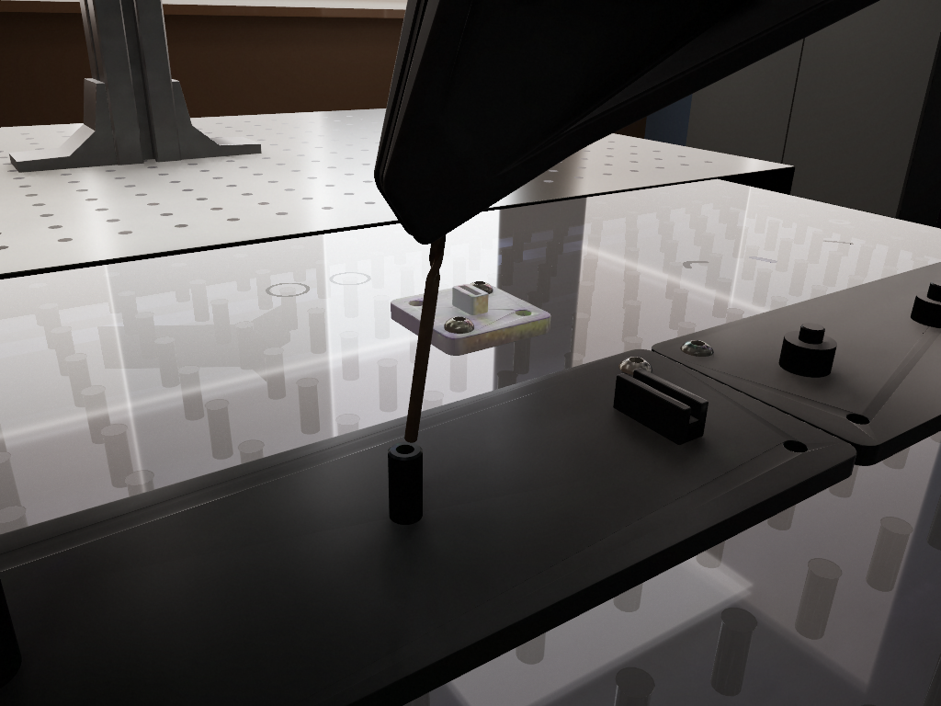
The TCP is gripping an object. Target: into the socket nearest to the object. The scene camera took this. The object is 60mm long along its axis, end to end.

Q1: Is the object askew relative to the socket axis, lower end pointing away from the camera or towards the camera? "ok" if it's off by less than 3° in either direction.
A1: ok
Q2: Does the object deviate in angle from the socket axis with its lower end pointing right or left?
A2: left
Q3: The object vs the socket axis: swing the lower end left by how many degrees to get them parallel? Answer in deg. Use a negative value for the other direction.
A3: -7
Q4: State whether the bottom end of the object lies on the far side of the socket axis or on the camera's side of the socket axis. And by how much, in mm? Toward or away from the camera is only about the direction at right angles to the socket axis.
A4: camera's side, 5 mm
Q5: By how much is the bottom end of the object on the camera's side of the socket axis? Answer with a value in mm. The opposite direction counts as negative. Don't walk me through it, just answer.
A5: +5
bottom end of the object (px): (410, 439)
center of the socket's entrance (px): (405, 449)
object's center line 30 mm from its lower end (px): (433, 280)
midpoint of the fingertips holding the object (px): (397, 211)
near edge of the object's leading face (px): (410, 443)
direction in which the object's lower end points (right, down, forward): [-0.15, 0.90, 0.40]
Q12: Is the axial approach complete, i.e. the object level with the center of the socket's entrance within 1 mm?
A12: no
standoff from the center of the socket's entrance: 5 mm
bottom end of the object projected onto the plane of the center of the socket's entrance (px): (410, 463)
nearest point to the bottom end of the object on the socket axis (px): (404, 426)
